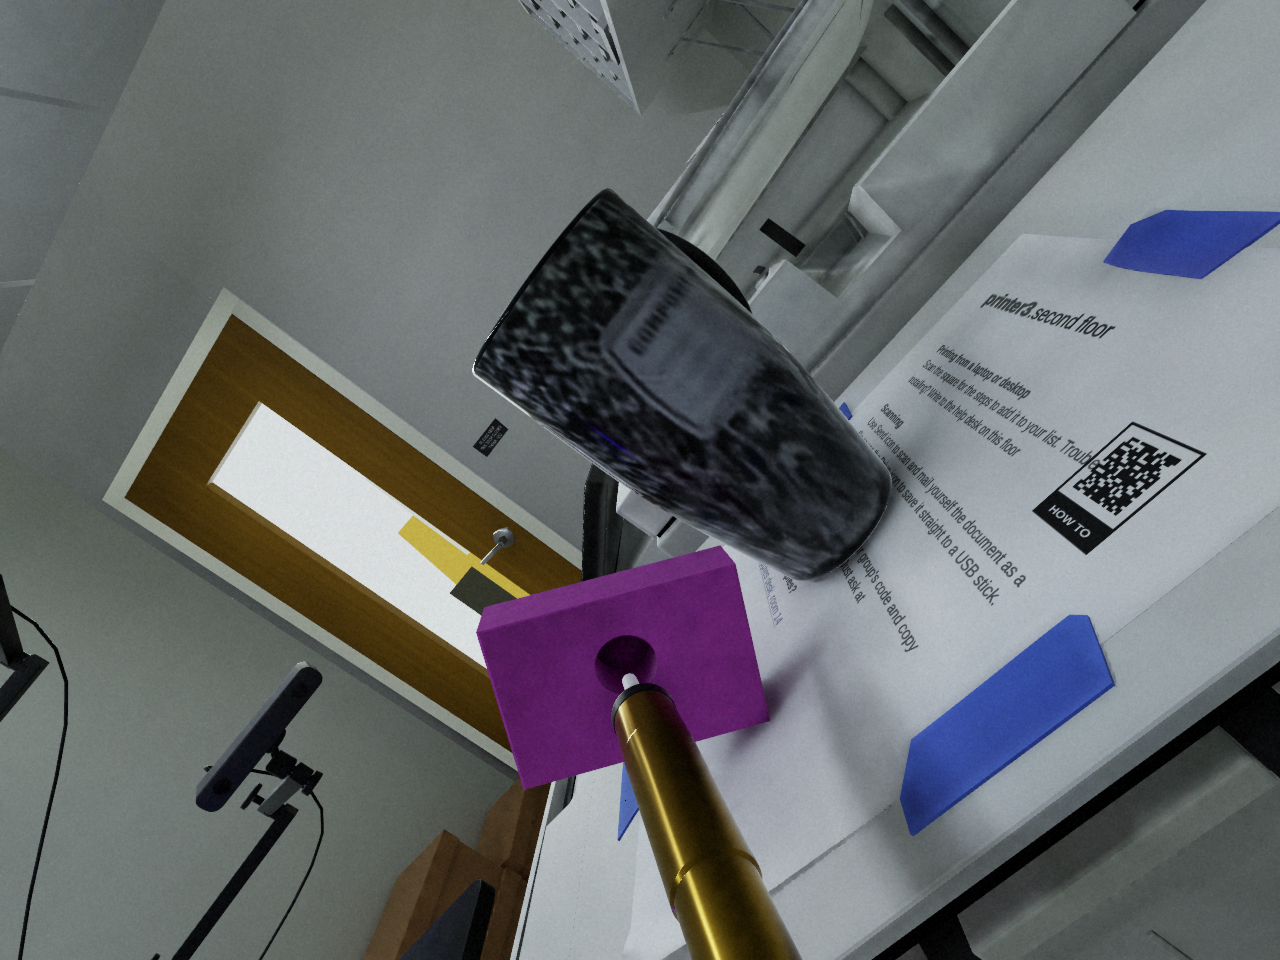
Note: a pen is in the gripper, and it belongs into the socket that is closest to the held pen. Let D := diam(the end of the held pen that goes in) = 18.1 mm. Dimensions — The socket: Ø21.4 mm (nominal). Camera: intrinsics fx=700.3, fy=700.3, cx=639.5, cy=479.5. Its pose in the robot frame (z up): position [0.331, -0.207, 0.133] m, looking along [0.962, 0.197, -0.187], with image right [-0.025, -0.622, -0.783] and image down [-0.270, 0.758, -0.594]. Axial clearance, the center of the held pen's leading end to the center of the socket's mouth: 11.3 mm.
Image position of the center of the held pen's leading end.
(629, 680)
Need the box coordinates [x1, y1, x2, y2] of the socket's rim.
[594, 635, 657, 694]
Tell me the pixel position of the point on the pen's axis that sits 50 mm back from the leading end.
(666, 771)
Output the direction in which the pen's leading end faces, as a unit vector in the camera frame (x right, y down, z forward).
[-0.21, -0.19, 0.96]
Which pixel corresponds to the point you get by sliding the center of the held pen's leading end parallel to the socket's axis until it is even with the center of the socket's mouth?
(626, 665)
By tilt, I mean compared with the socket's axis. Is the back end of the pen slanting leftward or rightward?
It slants rightward.
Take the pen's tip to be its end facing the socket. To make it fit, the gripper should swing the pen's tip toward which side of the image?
Right
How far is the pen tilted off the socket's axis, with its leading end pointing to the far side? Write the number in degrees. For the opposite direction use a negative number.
-2
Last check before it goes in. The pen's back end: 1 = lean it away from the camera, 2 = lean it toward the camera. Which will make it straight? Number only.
2
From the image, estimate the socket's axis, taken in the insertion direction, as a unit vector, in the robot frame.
[0.99, 0.13, 0.00]
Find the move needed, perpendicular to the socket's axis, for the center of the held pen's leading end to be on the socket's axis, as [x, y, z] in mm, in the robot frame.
[0.0, 0.0, 0.1]
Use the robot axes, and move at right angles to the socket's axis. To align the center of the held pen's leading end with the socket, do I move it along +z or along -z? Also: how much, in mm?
+z, 0.1 mm
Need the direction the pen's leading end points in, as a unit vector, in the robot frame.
[0.98, 0.17, 0.10]
